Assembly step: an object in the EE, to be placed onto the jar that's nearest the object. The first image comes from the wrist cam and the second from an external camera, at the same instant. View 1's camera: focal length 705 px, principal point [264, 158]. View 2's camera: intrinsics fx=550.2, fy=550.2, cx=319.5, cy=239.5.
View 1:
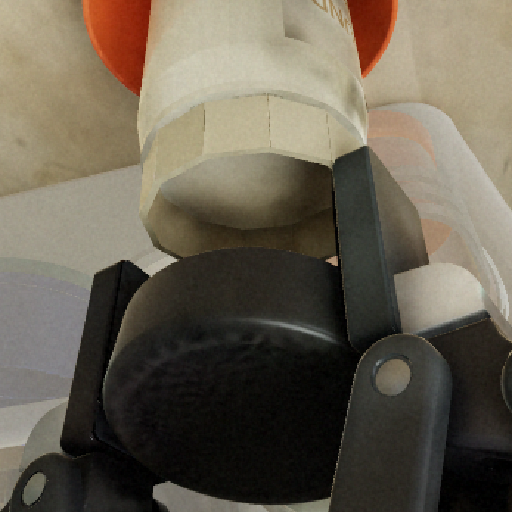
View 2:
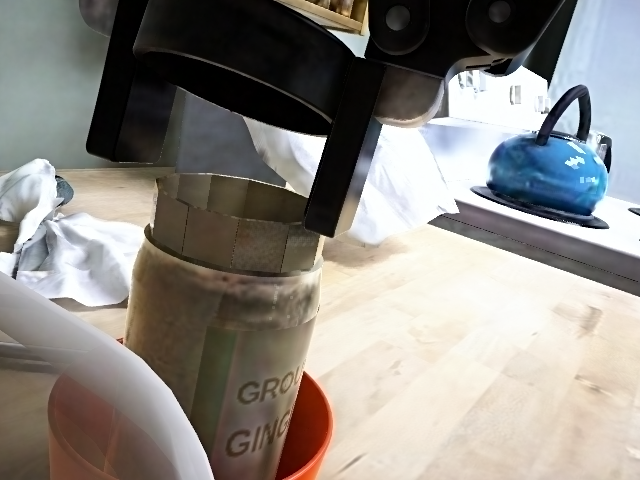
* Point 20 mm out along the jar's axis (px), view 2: [259, 114]
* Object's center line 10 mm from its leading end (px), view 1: [256, 397]
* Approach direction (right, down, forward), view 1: [-0.03, -0.78, 0.63]
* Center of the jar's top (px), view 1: [256, 220]
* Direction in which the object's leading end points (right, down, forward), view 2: [-0.32, 0.95, 0.03]

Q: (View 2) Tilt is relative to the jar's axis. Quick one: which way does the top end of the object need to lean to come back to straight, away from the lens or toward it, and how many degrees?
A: Toward the lens, 14°

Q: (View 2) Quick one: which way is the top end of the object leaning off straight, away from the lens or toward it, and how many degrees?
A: Away from the lens, 14°
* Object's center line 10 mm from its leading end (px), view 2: [254, 57]

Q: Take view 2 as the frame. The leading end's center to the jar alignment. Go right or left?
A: Right
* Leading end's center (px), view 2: [239, 100]

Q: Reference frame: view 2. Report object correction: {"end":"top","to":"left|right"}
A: {"end":"top","to":"left"}

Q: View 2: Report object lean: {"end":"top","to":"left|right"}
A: {"end":"top","to":"right"}
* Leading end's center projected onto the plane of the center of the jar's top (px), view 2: [223, 195]
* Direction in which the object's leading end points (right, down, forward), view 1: [0.07, -0.59, 0.80]
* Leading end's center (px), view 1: [261, 347]
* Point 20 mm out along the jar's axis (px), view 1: [259, 318]
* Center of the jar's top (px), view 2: [244, 195]

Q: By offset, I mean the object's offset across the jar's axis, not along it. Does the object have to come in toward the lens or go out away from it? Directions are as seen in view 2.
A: out

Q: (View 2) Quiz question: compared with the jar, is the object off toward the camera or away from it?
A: Toward it
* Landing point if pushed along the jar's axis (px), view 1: [257, 238]

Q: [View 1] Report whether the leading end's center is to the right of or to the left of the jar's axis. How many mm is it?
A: 0.2 mm right

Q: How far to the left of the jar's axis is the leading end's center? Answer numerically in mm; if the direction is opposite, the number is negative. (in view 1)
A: -0.2
